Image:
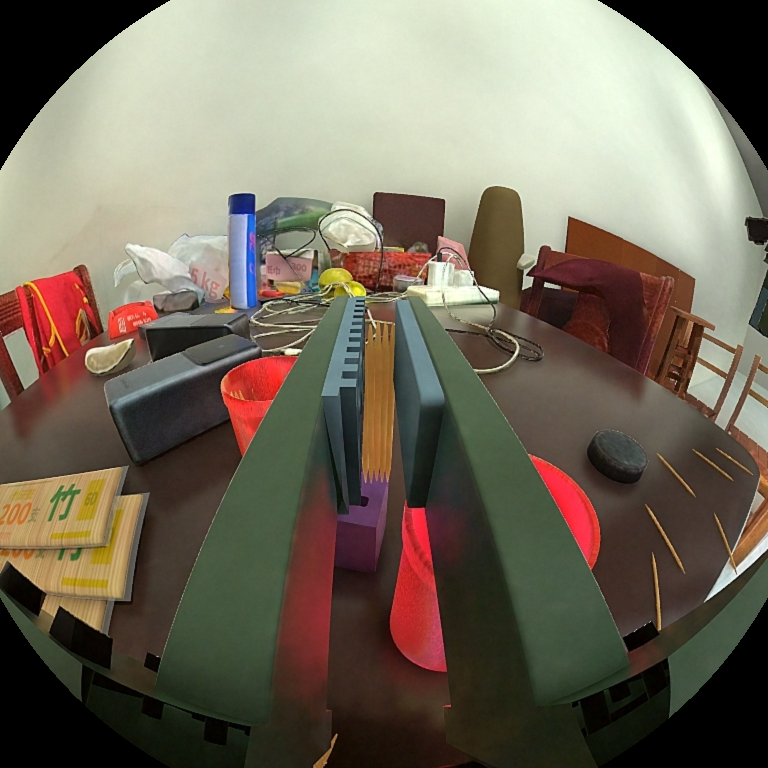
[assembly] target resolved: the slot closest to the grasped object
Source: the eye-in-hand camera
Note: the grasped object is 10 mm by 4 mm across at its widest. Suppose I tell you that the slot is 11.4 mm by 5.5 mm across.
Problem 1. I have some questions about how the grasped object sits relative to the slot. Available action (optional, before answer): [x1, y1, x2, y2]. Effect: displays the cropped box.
[280, 410, 430, 560]
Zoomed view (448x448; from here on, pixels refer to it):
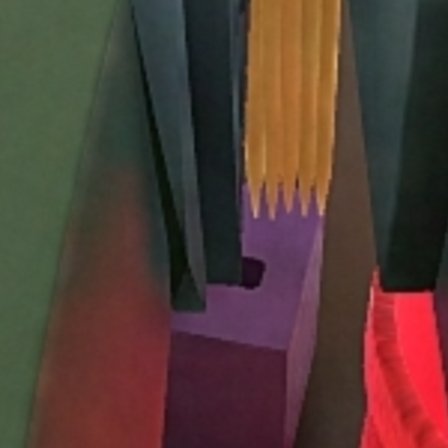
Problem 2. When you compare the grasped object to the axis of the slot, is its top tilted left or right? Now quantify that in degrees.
left, 1.0°
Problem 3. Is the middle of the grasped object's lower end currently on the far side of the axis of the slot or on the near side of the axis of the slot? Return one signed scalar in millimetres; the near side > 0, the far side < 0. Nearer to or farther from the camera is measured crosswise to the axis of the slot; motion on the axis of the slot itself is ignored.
-1
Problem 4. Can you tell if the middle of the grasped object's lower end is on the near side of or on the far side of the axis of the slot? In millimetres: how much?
far side, 1 mm
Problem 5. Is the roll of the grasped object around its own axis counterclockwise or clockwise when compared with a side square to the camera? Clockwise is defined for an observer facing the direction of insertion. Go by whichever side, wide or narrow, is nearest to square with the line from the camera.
counterclockwise
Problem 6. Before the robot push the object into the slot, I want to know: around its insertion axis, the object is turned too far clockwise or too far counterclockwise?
Too far counterclockwise
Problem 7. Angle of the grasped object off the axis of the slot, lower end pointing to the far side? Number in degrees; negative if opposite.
3.8
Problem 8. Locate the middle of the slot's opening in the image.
(220, 268)
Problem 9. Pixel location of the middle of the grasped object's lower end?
(287, 212)
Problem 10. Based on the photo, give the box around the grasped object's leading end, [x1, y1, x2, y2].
[252, 201, 323, 223]
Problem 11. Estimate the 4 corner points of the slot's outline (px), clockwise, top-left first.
(183, 245), (267, 260), (258, 290), (172, 275)
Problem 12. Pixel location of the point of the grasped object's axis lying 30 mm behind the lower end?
(290, 23)
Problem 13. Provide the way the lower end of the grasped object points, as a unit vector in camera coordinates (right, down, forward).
[-0.02, 0.86, 0.52]
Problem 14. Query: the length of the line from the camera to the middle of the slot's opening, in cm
12.1 cm
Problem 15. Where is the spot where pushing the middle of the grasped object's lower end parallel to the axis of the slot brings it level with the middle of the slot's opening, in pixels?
(286, 263)
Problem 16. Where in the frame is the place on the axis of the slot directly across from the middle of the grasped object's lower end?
(218, 217)
